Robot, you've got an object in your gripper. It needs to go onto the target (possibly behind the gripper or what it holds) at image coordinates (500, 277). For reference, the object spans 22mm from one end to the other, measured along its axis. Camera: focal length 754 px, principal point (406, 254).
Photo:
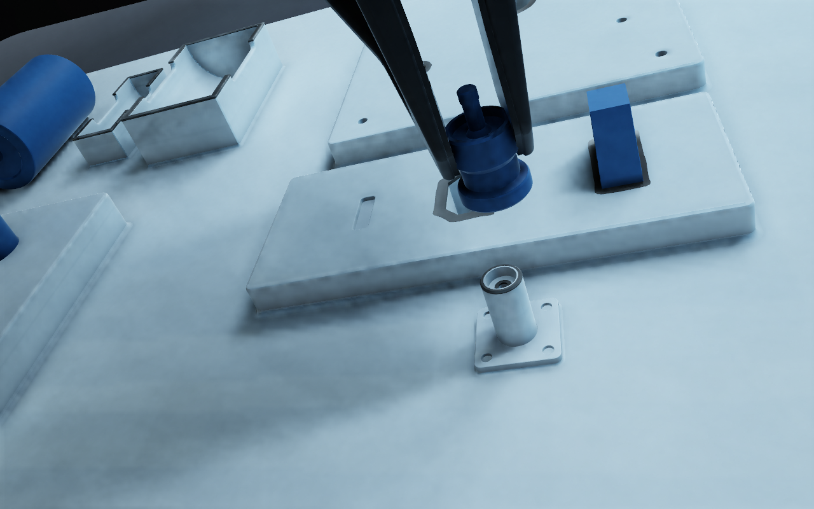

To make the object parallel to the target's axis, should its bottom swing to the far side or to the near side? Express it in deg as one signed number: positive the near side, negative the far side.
0

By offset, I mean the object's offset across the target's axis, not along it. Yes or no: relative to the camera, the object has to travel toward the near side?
Yes

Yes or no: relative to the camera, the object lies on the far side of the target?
Yes
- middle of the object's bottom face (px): (496, 191)
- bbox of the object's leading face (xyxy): [461, 169, 533, 214]
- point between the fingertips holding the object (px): (490, 153)
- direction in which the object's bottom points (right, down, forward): [0.31, 0.75, 0.58]
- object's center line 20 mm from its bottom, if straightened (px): (470, 96)
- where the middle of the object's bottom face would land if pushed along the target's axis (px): (515, 258)
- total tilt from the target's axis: 1°
